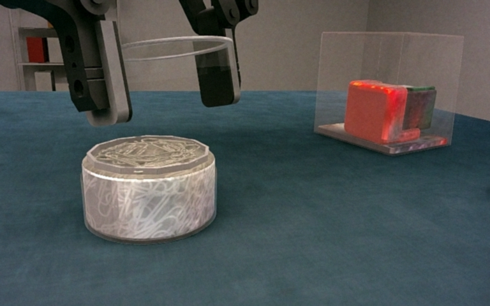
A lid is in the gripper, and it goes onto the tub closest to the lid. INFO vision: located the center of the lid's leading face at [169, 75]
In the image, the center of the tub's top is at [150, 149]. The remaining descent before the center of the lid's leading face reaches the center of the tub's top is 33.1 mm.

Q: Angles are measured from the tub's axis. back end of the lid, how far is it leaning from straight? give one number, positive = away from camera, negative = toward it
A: +9°
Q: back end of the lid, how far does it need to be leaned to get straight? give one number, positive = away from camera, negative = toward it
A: -9°
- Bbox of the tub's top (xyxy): [86, 135, 208, 167]
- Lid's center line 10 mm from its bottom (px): [165, 53]
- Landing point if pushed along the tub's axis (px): [170, 145]
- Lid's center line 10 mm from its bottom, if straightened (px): [169, 53]
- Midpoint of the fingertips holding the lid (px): [173, 108]
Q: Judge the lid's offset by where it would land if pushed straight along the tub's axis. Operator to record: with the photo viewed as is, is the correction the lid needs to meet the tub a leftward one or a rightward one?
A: Leftward
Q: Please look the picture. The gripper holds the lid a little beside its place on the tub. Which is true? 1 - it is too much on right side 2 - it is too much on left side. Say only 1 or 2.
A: 1
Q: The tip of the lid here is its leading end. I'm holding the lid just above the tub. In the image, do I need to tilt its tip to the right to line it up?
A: No
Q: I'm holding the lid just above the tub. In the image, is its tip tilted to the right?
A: Yes
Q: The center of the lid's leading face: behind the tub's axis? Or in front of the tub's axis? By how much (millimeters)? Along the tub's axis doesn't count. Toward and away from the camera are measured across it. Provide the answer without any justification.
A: 5.4 mm behind
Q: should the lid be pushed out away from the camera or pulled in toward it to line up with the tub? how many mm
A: pulled in toward the camera, 5.4 mm
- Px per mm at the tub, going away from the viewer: 0.6
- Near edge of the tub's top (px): [149, 168]
